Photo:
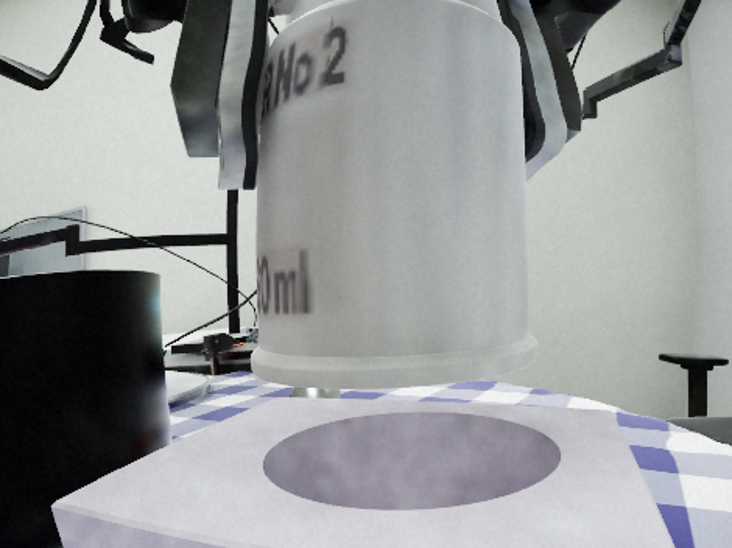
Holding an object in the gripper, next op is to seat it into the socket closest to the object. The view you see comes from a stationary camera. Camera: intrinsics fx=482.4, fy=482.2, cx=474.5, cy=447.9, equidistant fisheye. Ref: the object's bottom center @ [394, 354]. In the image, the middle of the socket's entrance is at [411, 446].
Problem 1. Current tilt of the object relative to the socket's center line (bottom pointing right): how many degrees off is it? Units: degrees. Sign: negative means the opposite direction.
1
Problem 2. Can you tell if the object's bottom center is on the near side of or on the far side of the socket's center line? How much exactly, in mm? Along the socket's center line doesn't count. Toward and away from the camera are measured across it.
3.7 mm to the far side
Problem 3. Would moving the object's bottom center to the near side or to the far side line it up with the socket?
Near side
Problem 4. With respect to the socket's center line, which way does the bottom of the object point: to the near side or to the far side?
Far side
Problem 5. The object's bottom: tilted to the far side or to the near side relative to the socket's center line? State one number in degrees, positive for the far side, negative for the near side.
3
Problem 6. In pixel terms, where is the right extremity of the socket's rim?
[554, 441]
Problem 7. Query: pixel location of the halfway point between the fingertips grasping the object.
[390, 170]
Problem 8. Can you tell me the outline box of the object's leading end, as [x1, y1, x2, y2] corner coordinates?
[252, 334, 537, 390]
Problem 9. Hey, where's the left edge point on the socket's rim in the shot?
[267, 452]
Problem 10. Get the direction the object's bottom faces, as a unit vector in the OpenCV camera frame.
[0.00, 0.93, 0.37]
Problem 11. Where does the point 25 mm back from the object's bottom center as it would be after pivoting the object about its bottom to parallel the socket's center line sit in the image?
[393, 200]
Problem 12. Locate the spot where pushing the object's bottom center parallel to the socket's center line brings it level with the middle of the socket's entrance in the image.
[397, 440]
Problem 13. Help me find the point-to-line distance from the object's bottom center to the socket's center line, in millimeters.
4.4
